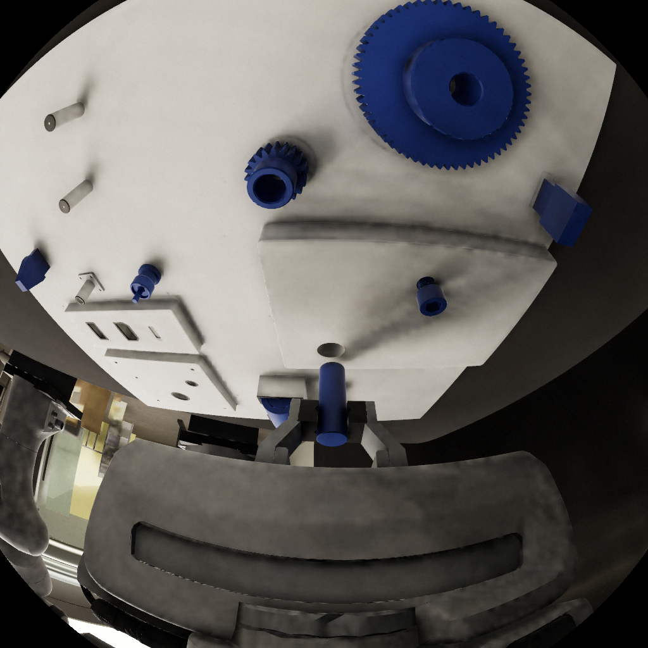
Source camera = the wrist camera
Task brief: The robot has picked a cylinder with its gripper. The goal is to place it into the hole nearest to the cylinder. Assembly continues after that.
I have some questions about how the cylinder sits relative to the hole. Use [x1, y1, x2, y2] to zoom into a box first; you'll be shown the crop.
[270, 310, 430, 470]
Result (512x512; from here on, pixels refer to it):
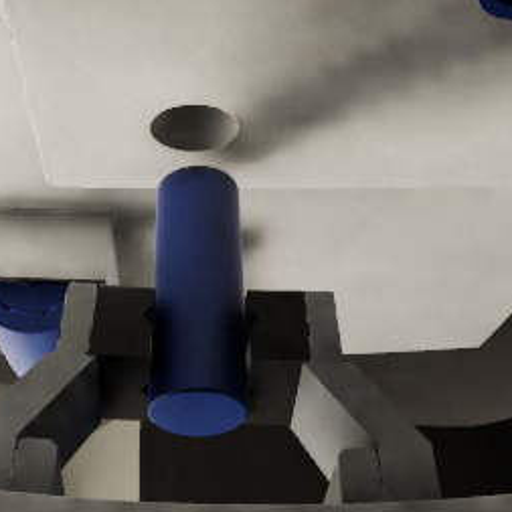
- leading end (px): x=198, y=192
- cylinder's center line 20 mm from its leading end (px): x=198, y=272
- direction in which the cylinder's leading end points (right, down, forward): [0.02, -0.60, 0.80]
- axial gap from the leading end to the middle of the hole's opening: 8.4 mm
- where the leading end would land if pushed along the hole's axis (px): x=197, y=156
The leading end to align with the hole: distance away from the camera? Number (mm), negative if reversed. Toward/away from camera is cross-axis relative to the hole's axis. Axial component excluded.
-10.3
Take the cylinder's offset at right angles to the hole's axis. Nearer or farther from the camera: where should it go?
nearer
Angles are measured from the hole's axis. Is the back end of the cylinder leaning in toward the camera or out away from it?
toward
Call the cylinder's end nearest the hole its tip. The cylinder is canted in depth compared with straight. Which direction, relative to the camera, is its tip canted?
Away from the camera
